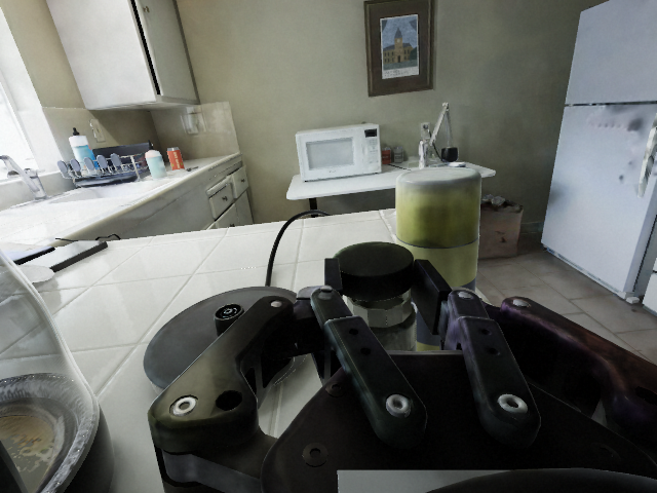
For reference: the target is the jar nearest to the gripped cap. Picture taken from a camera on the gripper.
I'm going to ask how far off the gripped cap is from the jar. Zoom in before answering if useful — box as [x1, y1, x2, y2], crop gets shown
[310, 240, 450, 380]
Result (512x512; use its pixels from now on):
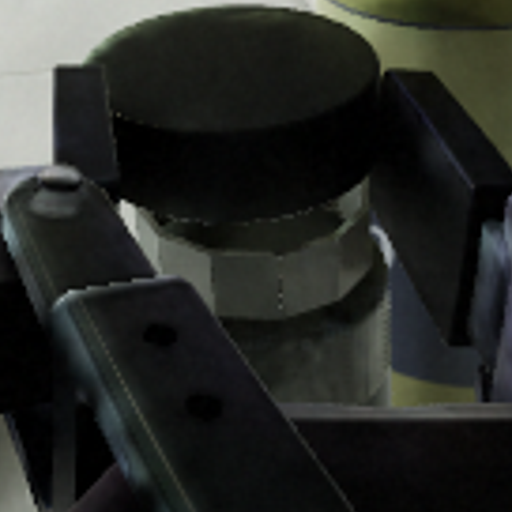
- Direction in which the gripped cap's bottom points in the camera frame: [0.12, 0.91, 0.40]
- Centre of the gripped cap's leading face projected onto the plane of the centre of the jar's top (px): (235, 220)
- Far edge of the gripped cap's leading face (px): (227, 79)
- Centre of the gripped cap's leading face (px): (230, 145)
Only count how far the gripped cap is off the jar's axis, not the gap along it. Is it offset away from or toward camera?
Toward
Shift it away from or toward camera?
Away
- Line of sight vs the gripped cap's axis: 60 deg
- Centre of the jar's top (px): (252, 190)
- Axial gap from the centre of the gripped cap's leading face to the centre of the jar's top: 13.3 mm
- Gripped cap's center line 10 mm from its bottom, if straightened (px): (226, 86)
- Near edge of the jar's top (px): (257, 258)
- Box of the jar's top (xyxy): [135, 134, 370, 257]
